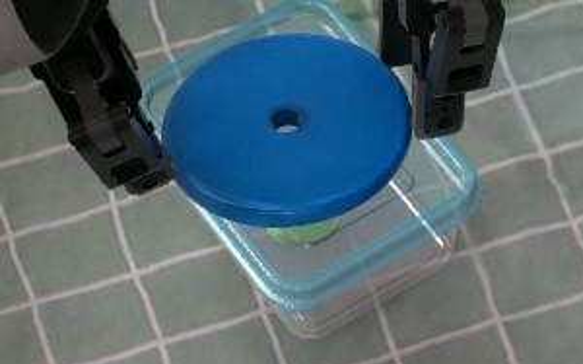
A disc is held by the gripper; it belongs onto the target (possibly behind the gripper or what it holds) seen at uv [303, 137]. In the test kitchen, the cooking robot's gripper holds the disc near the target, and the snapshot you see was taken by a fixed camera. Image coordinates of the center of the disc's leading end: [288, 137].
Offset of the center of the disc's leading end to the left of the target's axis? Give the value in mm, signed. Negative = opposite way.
6

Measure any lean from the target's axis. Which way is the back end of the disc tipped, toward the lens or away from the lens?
Away from the lens

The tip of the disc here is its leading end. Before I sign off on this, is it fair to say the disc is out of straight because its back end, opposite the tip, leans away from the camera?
Yes

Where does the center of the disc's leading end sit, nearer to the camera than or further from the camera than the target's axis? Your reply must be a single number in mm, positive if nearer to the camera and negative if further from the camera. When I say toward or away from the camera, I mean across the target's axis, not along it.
5

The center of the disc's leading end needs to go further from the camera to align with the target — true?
Yes

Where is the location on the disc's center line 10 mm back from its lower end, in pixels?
[285, 121]

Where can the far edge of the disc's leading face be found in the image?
[278, 49]

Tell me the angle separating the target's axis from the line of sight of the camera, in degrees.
36°

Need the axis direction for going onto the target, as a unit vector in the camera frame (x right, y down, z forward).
[0.02, 0.55, 0.84]

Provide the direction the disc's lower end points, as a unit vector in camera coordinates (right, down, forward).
[0.06, 0.64, 0.76]

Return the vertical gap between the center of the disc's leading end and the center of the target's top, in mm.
8 mm

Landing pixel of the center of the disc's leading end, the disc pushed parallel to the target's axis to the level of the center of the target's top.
[289, 148]
